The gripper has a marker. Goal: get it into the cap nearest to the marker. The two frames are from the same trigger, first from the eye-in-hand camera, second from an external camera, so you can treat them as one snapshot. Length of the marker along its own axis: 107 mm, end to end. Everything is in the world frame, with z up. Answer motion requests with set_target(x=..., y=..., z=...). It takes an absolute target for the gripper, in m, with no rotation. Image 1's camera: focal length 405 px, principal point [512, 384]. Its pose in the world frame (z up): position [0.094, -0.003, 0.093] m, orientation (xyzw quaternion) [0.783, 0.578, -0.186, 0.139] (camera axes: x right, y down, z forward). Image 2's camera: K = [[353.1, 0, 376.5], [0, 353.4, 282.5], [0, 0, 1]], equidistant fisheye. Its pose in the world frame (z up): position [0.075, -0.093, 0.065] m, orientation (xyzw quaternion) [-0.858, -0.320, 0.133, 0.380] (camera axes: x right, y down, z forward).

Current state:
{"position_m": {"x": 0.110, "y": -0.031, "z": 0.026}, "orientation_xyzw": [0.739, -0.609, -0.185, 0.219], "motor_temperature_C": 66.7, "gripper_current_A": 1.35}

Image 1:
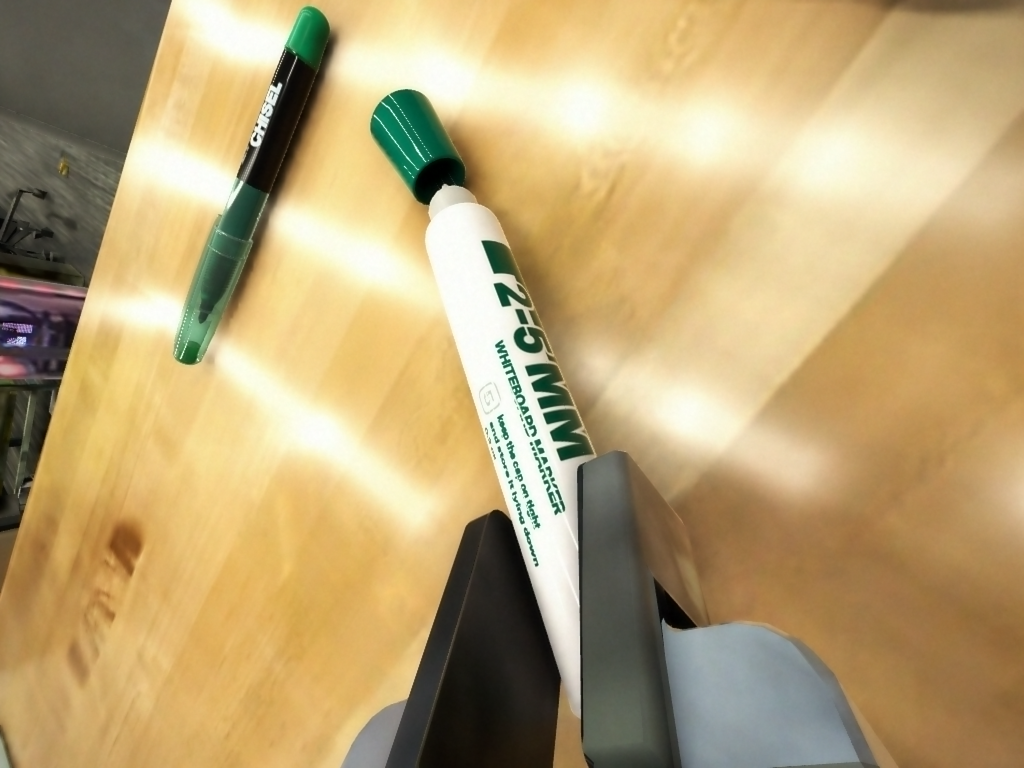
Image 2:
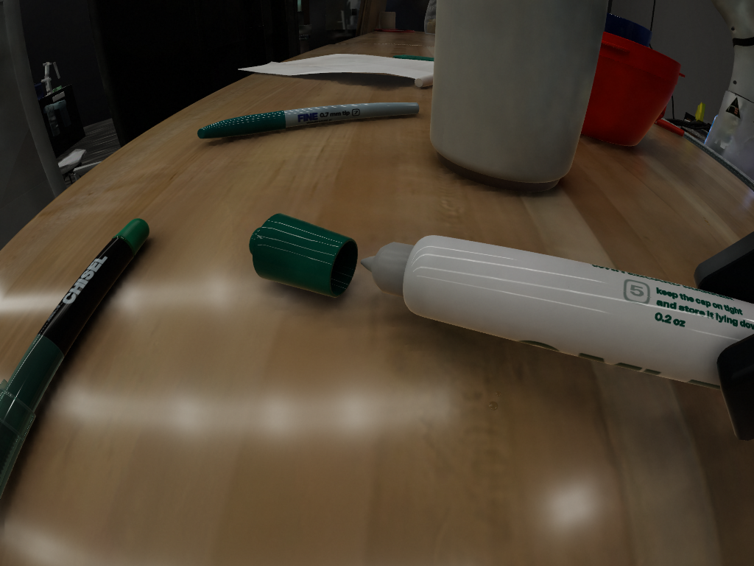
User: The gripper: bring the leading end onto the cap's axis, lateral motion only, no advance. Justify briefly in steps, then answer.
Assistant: Now at {"x": 0.110, "y": -0.031, "z": 0.026}
Move by {"x": 0.000, "y": -0.001, "z": -0.003}
x: 0.110 + 0.000 = 0.110
y: -0.031 - 0.001 = -0.032
z: 0.026 - 0.003 = 0.023
Final answer: set_target(x=0.110, y=-0.032, z=0.023)
